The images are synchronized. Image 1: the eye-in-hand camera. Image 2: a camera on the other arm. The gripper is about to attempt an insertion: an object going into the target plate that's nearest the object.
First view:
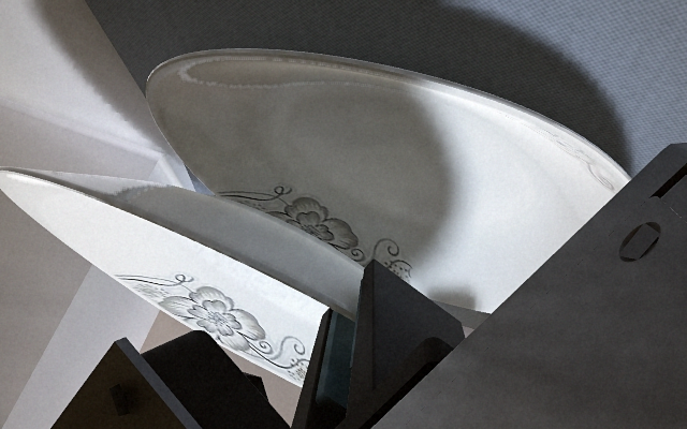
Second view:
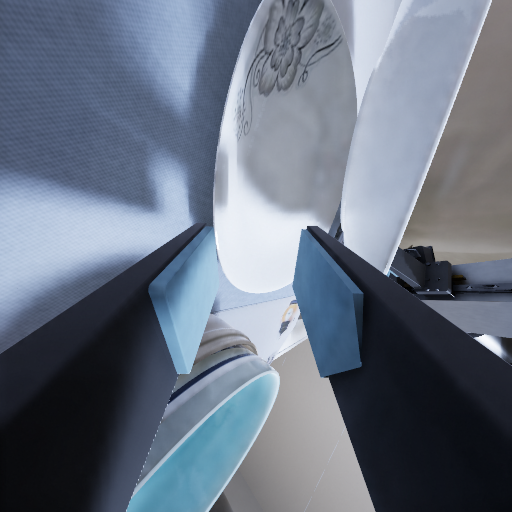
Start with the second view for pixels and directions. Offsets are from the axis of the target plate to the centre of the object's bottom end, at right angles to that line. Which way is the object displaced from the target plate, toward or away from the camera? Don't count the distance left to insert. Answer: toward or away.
away
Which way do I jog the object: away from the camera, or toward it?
toward
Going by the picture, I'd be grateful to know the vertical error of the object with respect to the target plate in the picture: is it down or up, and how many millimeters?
Up, 27 mm
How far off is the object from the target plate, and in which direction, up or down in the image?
27 mm up
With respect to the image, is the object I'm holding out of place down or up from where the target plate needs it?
up
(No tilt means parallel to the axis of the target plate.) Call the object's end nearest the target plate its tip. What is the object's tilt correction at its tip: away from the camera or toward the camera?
The tip needs 4° away from the camera.
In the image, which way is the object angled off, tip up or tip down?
Tip down
